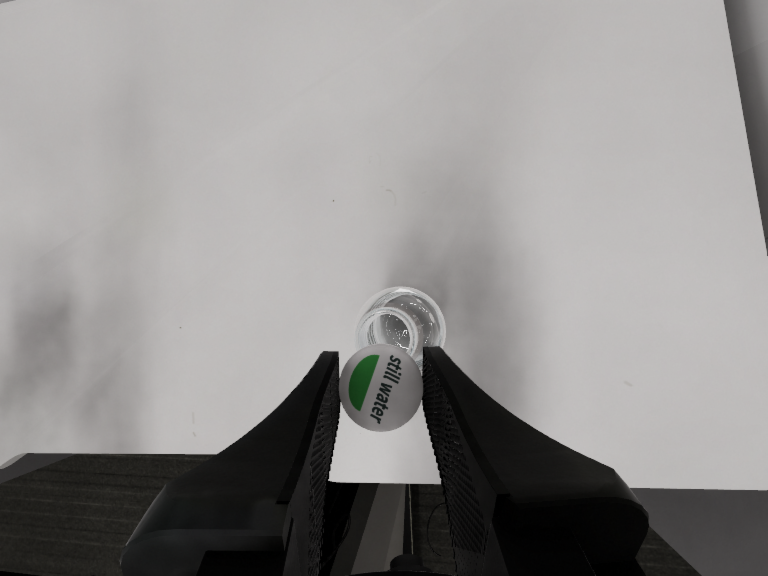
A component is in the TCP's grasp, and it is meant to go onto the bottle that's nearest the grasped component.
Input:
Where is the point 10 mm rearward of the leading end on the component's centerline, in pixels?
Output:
(381, 386)
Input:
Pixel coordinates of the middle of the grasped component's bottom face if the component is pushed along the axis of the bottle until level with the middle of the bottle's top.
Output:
(383, 380)
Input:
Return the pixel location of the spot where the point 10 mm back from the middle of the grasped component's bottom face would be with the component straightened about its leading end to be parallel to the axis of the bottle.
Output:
(377, 389)
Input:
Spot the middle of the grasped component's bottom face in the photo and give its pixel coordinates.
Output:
(381, 383)
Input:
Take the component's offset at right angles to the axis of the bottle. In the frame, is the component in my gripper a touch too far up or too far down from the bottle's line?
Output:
down
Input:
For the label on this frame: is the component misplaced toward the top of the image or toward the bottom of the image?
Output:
Bottom
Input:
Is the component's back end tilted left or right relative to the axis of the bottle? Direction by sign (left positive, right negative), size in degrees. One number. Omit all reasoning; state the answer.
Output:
-8
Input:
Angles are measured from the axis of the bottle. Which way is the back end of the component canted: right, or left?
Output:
It's canted right.
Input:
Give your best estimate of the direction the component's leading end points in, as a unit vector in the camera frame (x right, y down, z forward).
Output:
[-0.01, 0.18, 0.98]
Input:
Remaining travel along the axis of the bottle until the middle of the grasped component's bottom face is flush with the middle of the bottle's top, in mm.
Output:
Unclear from nearly end-on: probably 3 to 18 mm. A look from the side would settle it.
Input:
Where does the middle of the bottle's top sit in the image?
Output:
(384, 339)
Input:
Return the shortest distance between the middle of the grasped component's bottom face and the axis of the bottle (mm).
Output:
17 mm
